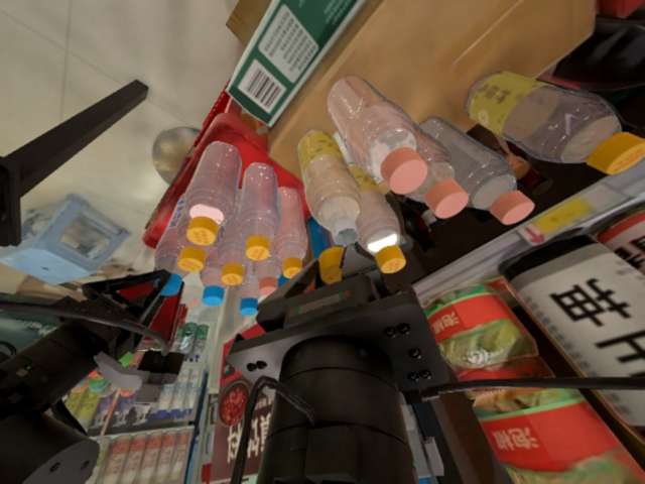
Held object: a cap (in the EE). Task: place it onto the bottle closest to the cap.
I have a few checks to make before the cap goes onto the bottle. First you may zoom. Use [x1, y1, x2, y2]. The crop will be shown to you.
[270, 210, 380, 320]
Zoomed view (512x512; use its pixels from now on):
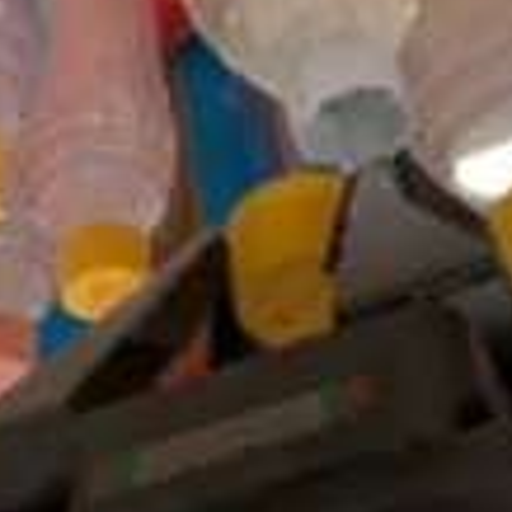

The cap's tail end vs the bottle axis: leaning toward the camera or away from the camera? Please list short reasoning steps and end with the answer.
Leading end at (307, 228)
10 mm back along its center line: (313, 269)
If it were straight, that would be at (318, 270)
The difference has a component of 2.2 px toward the camera
At about 3.05 px/mm, that's 2.2 / 3.05 = 0.7 mm
Its tail end leans asin(0.7 / 10) = 4° that way, so its leading end points away from the camera
=> toward

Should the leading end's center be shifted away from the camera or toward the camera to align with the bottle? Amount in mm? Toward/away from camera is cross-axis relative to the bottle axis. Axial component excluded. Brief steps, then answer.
Leading end at (307, 228), bottle at (354, 130)
Gap along the axis ≈ 20.0 mm
Pushed straight on, it lands at (288, 153)
Its miss has a component of 3.0 px away from the camera
Scale that way ≈ 3.2 px/mm
Offset = 3.0 / 3.2 = 0.9 mm
=> toward, 0.9 mm

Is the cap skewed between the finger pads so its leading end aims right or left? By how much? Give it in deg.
0°

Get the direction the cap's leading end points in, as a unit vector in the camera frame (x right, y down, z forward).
[-0.06, -0.70, 0.71]
